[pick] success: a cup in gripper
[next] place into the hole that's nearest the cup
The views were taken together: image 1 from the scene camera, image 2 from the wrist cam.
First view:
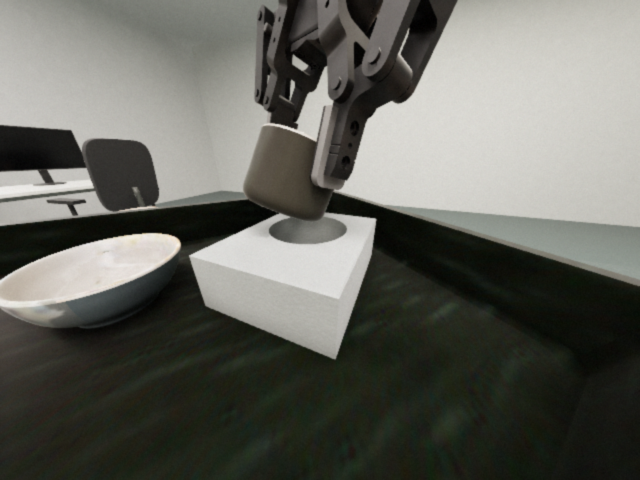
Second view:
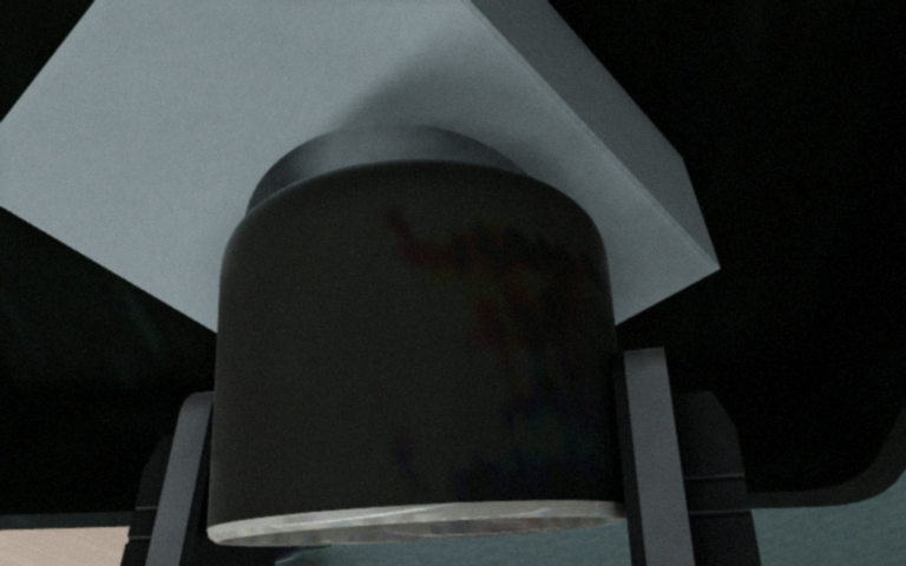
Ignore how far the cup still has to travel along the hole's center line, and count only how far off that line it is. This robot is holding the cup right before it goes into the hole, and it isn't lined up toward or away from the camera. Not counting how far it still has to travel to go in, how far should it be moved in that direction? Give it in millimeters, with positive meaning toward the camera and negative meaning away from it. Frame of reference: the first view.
-1.7 mm
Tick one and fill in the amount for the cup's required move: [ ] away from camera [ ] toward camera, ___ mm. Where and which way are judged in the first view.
Away from camera, 1.7 mm
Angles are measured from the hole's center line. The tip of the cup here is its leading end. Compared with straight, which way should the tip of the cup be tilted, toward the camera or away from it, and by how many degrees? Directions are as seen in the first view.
Away from the camera, 11°
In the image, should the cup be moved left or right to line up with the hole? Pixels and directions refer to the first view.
Right
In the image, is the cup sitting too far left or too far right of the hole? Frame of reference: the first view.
Left
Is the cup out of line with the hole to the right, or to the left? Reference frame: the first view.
left
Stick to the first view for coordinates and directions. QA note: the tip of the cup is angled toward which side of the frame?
Left
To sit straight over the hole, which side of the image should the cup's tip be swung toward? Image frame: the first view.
Right
